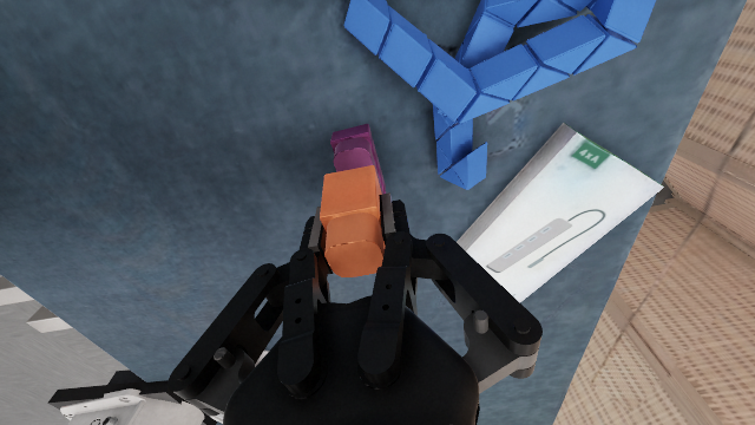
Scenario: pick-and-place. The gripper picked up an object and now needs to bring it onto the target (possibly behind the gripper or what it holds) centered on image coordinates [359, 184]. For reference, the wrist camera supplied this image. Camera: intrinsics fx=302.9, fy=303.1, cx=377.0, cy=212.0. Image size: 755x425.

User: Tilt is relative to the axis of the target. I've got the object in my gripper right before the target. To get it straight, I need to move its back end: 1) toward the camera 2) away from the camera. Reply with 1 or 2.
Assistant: 1
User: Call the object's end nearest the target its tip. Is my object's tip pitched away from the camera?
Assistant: No.
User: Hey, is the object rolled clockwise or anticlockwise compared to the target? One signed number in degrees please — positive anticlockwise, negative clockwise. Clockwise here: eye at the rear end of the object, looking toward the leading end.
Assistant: -2
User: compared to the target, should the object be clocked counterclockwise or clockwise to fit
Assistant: counterclockwise
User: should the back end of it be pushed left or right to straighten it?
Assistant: left
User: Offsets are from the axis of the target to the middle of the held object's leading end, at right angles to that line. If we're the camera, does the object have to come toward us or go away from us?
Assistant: away from us
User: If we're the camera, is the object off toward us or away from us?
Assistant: toward us
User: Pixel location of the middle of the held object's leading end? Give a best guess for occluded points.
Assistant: (361, 206)
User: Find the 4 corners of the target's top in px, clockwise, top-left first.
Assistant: (329, 154), (367, 144), (386, 210), (353, 217)
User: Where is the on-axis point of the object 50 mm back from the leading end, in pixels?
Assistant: (363, 268)
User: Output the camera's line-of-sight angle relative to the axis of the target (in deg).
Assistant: 32°
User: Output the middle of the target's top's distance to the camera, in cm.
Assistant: 23.9 cm
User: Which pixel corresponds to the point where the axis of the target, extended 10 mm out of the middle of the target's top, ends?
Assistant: (359, 191)
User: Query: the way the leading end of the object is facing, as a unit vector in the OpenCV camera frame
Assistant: [-0.06, -0.69, 0.72]
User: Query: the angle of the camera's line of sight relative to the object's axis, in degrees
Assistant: 43°
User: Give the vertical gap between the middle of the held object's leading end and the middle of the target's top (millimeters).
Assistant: 38.0 mm
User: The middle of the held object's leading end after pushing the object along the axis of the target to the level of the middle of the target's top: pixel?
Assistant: (362, 178)
